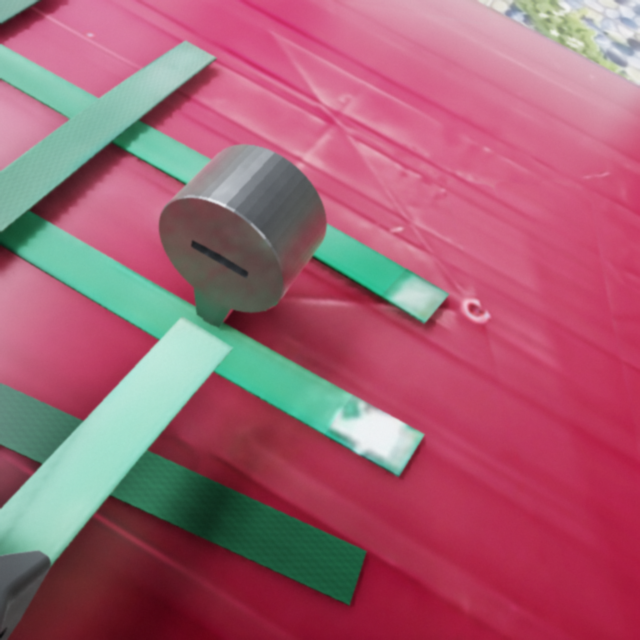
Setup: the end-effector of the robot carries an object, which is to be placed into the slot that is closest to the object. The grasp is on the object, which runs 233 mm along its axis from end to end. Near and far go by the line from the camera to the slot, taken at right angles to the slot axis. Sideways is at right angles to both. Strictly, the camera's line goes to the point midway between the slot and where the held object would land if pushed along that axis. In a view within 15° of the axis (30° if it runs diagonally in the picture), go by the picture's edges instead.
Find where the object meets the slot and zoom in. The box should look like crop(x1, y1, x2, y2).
crop(30, 200, 390, 560)
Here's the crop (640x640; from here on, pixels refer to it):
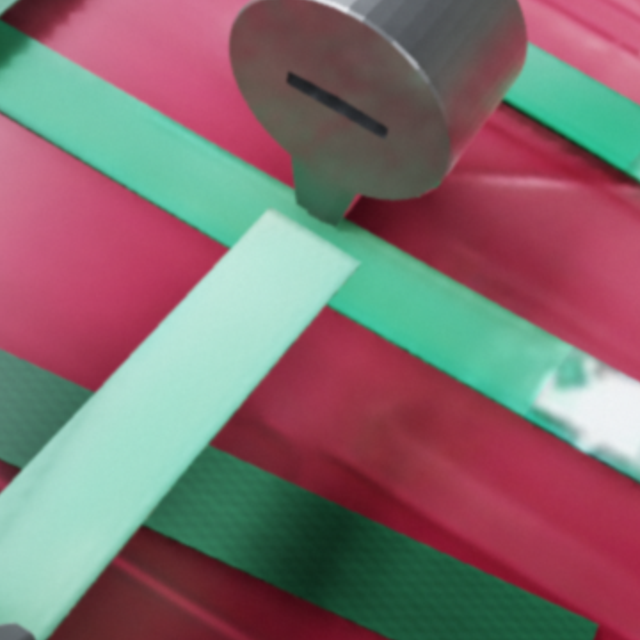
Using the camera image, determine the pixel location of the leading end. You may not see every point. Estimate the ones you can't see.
(315, 235)
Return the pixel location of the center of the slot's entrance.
(337, 104)
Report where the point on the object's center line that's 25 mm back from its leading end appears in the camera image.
(212, 351)
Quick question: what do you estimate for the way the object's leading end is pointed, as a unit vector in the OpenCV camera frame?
[0.44, -0.61, 0.66]
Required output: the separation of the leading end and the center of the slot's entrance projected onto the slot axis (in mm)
21.8
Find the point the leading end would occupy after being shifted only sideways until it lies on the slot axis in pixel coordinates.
(258, 195)
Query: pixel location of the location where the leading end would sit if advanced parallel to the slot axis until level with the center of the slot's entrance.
(389, 142)
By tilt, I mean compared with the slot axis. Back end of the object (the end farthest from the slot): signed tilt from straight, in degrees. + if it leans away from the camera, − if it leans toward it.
-4.3°
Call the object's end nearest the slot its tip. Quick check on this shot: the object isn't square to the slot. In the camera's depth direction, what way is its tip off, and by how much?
Away from the camera, 4.3°
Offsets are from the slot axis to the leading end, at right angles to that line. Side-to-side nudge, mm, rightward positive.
-10.1 mm
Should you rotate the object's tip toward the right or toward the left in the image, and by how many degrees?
Toward the left, 2.7°
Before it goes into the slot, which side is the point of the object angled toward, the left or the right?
It's angled toward the right.
